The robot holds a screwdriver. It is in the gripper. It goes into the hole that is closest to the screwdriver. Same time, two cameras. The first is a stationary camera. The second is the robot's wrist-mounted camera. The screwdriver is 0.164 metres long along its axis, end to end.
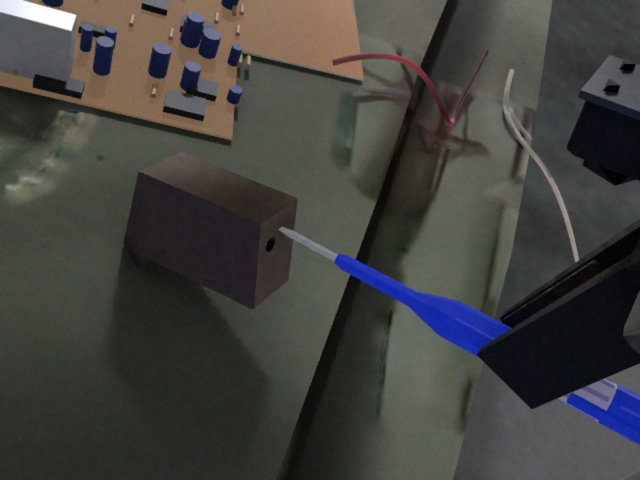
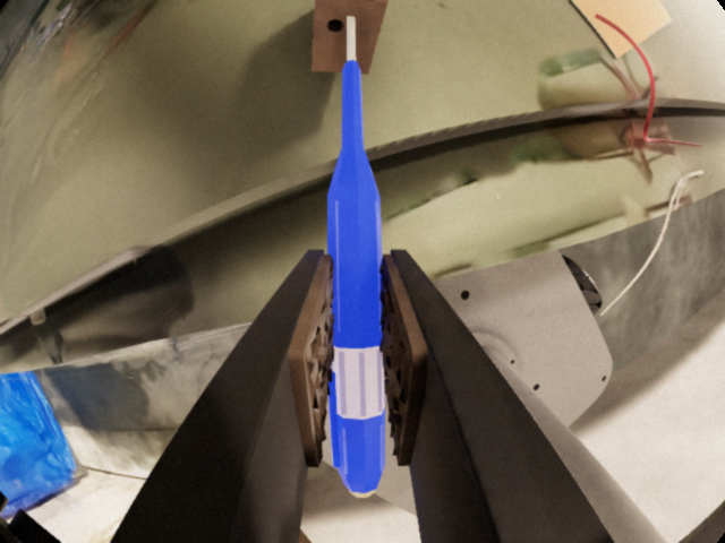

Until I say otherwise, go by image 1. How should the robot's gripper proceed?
Tilt the screwdriver's rear end 5° toward the top of the picture and 4° toward the viewer, pivoting on its leading end. Shift the screwdriver 8 mm toward the bottom of the picture and 1 mm toward the viewer. Then guide it straight in.
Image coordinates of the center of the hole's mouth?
(270, 244)
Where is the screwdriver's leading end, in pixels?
(280, 228)
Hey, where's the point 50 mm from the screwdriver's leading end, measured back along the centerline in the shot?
(389, 286)
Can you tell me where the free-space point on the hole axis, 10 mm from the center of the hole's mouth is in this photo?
(291, 254)
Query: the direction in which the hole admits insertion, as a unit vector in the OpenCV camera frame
[-0.85, -0.36, 0.38]
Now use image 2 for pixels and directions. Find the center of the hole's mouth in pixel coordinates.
(335, 25)
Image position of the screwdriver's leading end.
(350, 16)
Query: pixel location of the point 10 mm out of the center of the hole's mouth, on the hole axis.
(334, 39)
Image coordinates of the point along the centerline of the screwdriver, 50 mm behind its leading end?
(352, 118)
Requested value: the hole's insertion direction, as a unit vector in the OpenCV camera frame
[-0.04, -0.99, 0.17]
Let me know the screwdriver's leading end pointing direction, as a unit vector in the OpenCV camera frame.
[-0.03, -1.00, 0.06]
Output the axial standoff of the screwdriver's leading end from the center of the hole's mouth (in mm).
0 mm
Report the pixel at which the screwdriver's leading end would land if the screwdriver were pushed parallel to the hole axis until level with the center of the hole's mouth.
(350, 15)
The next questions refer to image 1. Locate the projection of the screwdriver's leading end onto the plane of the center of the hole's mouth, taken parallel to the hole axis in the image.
(279, 227)
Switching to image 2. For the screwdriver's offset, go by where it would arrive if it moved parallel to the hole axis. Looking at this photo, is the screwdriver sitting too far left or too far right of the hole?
It's sitting too far right.
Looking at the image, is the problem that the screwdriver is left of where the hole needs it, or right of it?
It's right of it.
